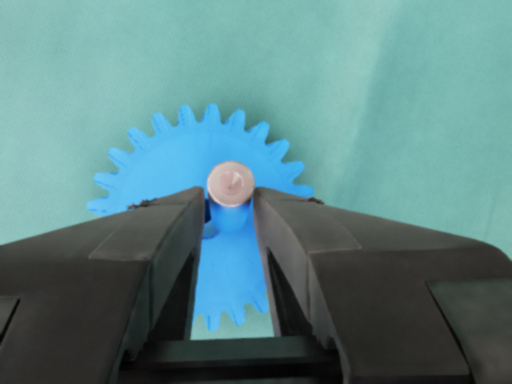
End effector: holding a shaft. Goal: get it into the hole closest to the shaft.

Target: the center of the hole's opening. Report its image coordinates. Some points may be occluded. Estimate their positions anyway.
[205, 218]
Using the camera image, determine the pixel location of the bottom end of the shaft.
[228, 216]
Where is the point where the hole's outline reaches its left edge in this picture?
[186, 219]
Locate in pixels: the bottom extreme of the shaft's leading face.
[228, 233]
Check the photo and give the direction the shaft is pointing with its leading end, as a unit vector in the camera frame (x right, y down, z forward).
[-0.07, 0.22, 0.97]
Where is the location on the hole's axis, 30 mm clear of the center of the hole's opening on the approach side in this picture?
[212, 228]
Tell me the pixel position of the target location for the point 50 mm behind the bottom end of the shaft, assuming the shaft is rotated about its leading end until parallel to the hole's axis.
[250, 234]
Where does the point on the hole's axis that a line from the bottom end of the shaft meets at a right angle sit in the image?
[206, 219]
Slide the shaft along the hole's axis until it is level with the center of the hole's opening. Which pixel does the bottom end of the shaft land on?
[227, 215]
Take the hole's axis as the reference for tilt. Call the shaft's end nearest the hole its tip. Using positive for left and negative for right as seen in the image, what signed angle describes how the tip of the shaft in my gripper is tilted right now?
-5.4°
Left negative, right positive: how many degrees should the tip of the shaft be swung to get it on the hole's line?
-5.4°
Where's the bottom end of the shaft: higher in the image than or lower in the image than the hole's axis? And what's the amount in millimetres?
Higher, 1 mm
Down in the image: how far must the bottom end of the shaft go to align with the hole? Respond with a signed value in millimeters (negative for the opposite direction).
+1
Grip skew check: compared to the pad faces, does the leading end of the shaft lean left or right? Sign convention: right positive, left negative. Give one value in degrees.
-1.6
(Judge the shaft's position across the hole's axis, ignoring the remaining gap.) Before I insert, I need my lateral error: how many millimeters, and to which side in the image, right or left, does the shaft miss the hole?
8 mm, right
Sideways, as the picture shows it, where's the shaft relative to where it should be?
Too far right
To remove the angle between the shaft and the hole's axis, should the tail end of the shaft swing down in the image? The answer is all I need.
Yes
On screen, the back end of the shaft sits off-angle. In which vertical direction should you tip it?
Down
